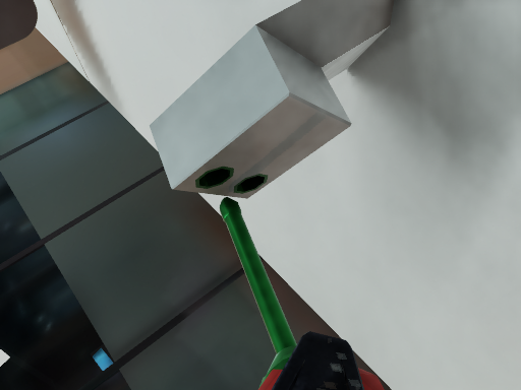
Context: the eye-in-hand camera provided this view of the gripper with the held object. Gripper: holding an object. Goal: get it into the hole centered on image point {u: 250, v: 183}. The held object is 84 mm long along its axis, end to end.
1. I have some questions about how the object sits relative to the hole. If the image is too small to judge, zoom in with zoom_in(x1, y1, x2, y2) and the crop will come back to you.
zoom_in(120, 130, 280, 290)
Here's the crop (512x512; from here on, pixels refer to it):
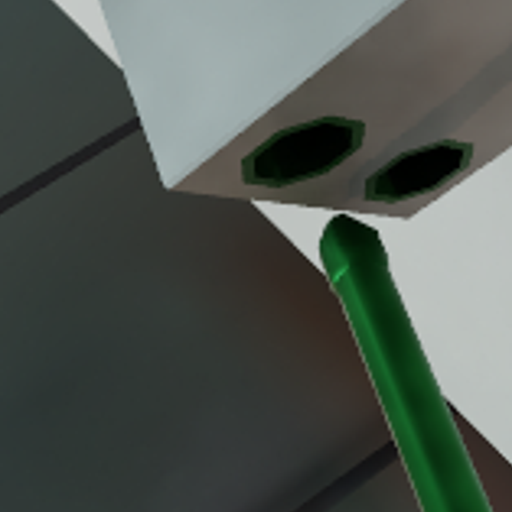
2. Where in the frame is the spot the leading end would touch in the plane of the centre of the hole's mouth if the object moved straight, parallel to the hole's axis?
(332, 206)
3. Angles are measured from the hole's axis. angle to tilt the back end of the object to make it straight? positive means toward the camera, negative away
-22°
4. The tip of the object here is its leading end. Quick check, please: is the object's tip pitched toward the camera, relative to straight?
No
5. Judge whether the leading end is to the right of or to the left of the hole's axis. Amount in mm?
9.4 mm left
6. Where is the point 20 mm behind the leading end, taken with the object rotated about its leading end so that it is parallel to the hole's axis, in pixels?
(411, 401)
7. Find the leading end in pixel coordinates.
(338, 221)
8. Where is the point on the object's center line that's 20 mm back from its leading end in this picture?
(398, 367)
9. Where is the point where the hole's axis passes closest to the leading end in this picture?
(425, 187)
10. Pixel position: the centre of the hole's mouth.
(419, 172)
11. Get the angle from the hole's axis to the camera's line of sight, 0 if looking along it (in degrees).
68
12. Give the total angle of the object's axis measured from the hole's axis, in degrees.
22
